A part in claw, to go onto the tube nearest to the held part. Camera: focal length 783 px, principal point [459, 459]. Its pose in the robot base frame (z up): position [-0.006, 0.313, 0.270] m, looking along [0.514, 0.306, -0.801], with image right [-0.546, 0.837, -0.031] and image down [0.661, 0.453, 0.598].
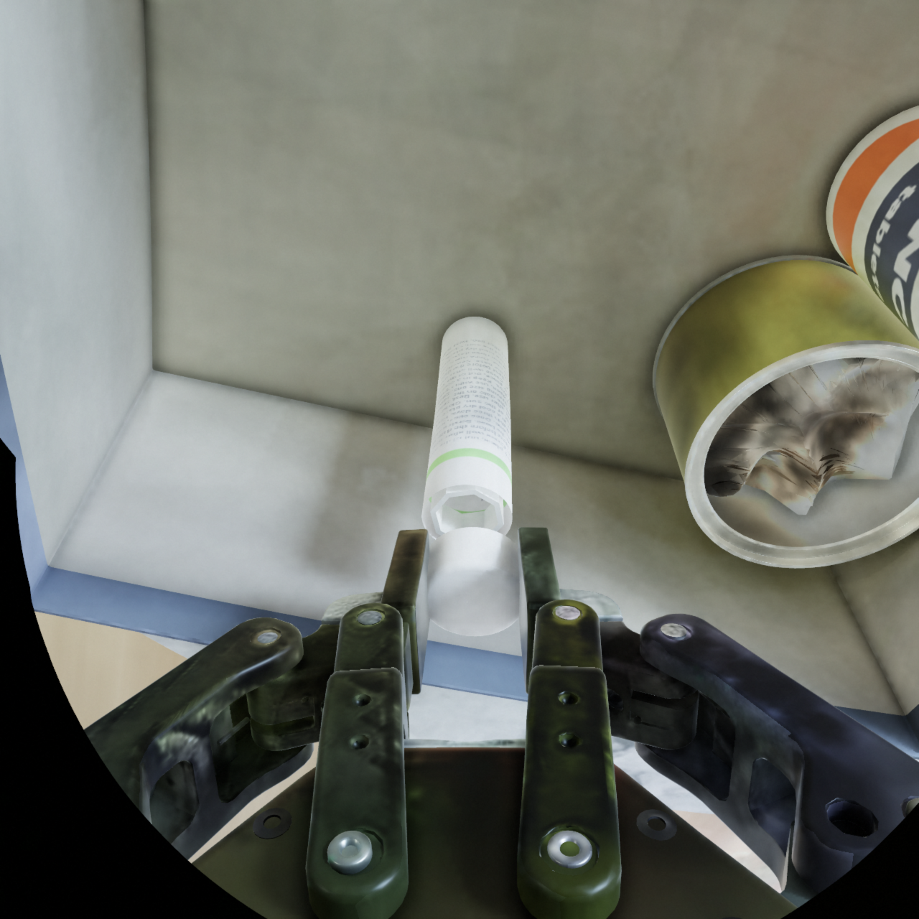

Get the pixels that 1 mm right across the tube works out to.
3.8

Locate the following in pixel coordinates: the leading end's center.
[474, 564]

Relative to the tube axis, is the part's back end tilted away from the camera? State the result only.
No

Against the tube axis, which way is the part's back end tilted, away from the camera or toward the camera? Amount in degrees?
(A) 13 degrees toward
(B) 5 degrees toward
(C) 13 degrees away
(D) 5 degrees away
B

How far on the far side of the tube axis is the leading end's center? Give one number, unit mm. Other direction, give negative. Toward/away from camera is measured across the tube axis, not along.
+1.8

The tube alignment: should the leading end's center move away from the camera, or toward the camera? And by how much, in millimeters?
Toward, 1.8 mm

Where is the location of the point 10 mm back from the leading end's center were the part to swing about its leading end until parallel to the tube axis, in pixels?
[473, 594]

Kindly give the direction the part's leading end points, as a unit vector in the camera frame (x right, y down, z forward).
[0.04, -0.53, 0.85]

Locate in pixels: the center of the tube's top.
[466, 518]

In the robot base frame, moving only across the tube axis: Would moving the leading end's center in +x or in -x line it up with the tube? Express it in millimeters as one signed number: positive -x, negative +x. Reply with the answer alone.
+0.3

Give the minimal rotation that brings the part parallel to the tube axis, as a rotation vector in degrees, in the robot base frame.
[-3, 4, 0]

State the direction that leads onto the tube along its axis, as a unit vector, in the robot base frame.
[0.00, 0.00, -1.00]

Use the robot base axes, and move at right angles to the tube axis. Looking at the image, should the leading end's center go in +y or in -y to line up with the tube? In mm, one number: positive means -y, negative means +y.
+2.9

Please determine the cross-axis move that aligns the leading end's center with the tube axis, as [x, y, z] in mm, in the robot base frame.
[-0.3, -2.9, 0.0]

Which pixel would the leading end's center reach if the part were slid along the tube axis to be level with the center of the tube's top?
[475, 523]
